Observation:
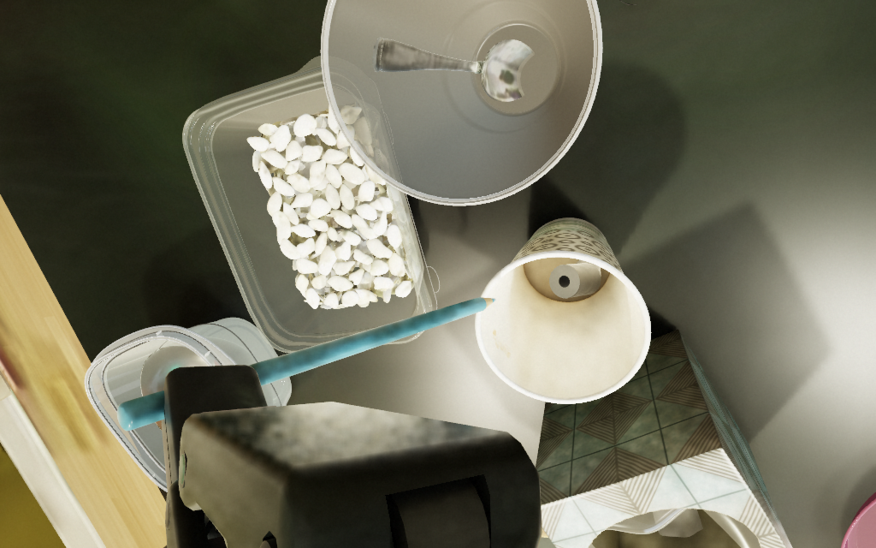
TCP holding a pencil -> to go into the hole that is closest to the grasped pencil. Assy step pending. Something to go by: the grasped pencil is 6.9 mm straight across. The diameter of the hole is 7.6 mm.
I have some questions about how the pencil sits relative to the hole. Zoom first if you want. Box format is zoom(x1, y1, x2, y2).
zoom(440, 230, 590, 380)
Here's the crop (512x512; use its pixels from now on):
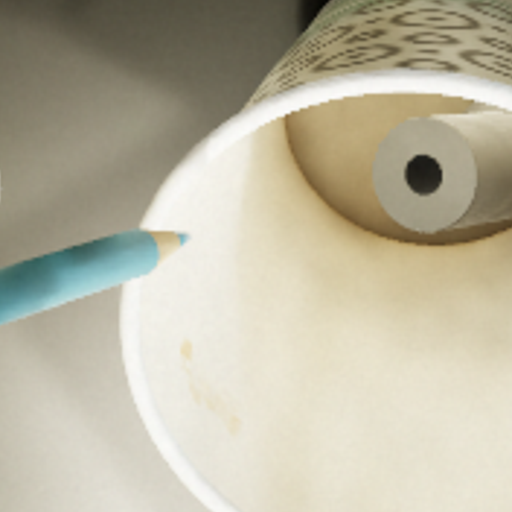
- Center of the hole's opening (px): (423, 174)
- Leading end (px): (188, 236)
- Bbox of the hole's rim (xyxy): [404, 154, 442, 195]
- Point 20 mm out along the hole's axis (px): (370, 181)
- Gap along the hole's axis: 78.4 mm
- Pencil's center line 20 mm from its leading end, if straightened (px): (108, 248)
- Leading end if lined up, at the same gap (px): (180, 204)
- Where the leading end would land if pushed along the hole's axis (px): (430, 200)
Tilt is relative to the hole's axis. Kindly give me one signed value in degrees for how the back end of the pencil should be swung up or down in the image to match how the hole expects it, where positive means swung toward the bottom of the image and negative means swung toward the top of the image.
-5°
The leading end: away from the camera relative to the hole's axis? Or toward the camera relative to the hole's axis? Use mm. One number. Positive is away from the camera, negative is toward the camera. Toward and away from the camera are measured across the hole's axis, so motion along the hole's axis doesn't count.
-0.7
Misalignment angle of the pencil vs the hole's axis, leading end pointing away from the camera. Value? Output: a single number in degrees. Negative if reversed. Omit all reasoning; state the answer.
4
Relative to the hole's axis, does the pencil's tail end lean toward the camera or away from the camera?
Toward
